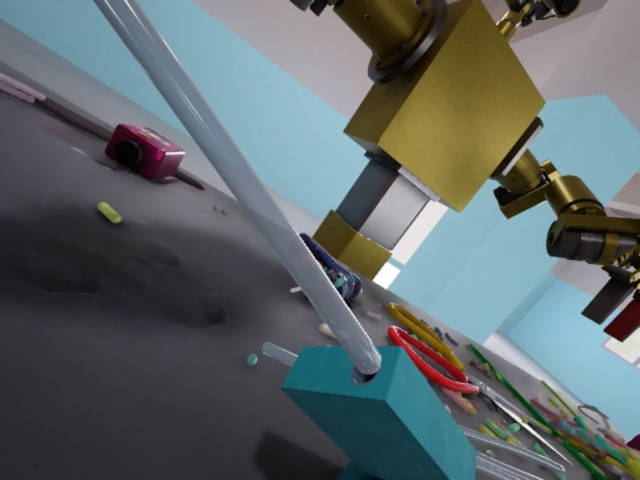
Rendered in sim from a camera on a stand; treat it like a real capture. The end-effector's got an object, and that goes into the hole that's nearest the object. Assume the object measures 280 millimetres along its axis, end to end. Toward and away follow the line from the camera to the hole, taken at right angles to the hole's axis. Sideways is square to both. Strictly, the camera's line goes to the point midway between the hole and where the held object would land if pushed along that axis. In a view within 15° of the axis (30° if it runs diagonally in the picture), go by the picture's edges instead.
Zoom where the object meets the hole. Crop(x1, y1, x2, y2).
crop(330, 260, 470, 400)
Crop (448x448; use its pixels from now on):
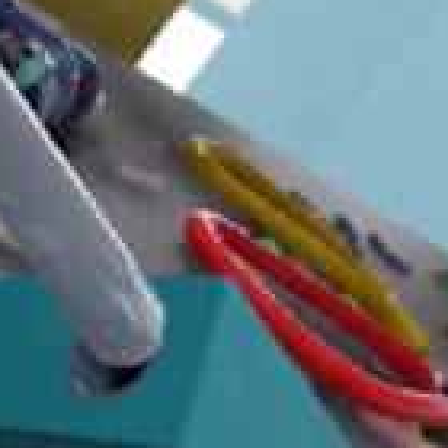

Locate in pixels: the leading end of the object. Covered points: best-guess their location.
[141, 348]

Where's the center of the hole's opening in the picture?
[112, 350]

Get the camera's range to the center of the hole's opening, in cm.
9.0 cm

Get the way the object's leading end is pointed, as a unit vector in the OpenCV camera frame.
[0.54, 0.81, 0.23]

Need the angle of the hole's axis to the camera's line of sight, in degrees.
47°

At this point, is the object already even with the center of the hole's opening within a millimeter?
Yes

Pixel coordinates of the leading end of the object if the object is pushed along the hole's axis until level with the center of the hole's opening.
[145, 353]

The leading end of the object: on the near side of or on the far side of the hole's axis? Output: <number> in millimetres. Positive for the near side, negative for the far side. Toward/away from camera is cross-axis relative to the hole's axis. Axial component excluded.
2.7

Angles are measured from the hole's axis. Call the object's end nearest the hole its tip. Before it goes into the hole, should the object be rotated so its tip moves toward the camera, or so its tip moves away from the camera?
It should be rotated so its tip moves away from the camera.

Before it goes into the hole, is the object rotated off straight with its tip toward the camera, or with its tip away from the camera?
It's rotated with its tip toward the camera.

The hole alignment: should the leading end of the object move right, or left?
Left

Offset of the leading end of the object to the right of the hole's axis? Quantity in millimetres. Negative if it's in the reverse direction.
2.0
